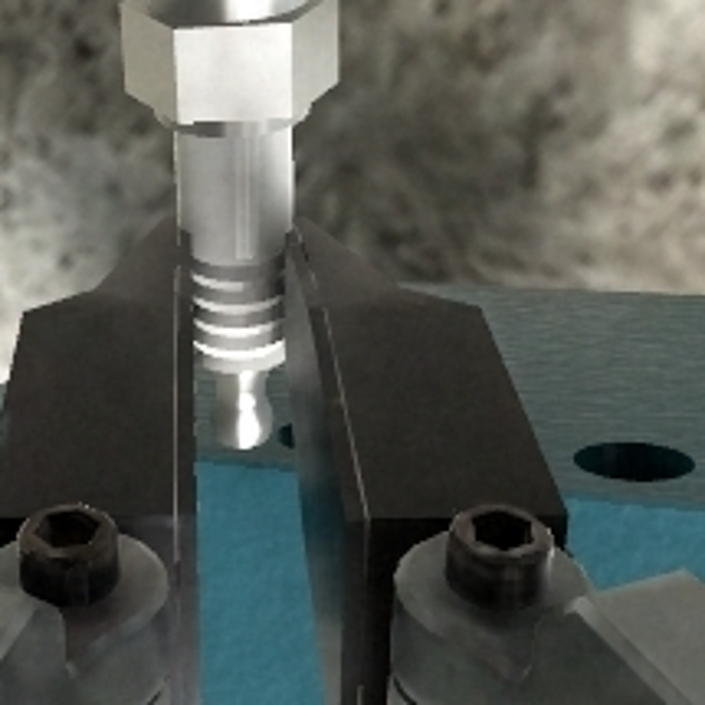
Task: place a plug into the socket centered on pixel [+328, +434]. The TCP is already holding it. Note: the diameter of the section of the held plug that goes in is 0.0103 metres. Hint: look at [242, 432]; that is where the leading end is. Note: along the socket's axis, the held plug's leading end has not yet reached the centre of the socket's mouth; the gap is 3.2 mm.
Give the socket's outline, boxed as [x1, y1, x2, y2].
[274, 417, 381, 452]
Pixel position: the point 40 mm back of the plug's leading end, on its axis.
[230, 42]
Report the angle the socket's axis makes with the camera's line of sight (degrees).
71°
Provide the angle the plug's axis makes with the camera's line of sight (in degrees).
56°
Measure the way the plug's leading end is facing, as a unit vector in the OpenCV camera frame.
[0.06, 0.88, 0.47]
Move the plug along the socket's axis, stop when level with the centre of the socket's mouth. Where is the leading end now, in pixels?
[243, 462]
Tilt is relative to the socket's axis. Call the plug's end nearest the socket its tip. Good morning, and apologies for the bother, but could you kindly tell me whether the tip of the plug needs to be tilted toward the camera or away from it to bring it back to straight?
Toward
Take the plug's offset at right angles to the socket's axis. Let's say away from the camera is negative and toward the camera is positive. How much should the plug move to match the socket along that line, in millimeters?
-7.8 mm
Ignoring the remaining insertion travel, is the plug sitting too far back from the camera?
No.
